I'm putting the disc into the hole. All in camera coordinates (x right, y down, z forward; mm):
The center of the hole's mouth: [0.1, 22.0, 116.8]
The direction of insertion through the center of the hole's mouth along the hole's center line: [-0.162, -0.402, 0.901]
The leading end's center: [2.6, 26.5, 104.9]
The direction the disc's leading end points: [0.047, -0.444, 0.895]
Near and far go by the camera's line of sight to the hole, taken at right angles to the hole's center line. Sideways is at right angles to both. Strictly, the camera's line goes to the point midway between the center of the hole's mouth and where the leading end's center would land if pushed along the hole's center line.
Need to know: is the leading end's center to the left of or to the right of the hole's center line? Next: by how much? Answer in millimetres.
0.6 mm right
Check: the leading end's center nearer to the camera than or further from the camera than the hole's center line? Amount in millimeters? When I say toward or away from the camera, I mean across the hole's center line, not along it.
0.7 mm nearer
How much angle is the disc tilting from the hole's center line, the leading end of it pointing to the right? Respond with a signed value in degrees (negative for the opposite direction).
+12
